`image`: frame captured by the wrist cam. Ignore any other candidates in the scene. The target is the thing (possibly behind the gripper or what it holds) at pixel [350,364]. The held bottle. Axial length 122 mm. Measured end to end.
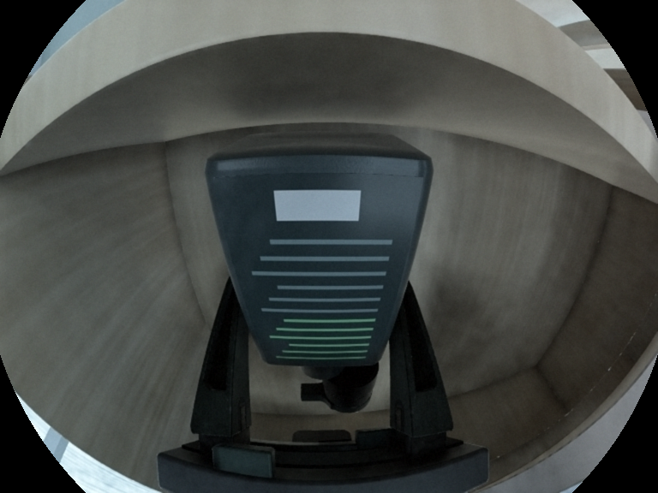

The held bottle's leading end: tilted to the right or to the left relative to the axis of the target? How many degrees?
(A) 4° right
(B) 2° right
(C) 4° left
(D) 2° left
D
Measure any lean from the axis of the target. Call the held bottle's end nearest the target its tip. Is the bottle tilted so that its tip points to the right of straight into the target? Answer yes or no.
no
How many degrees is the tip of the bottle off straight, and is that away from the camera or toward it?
10°, away from the camera
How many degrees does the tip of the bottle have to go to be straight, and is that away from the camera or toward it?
10°, toward the camera
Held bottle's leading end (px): [322, 357]
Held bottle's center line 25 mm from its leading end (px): [321, 335]
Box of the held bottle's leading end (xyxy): [297, 337, 347, 379]
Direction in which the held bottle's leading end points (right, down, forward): [-0.01, 0.82, 0.57]
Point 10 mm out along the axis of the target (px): [351, 354]
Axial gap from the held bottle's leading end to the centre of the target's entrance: 5.2 mm
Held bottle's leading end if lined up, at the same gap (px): [350, 359]
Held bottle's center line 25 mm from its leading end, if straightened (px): [320, 329]
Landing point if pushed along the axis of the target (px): [322, 362]
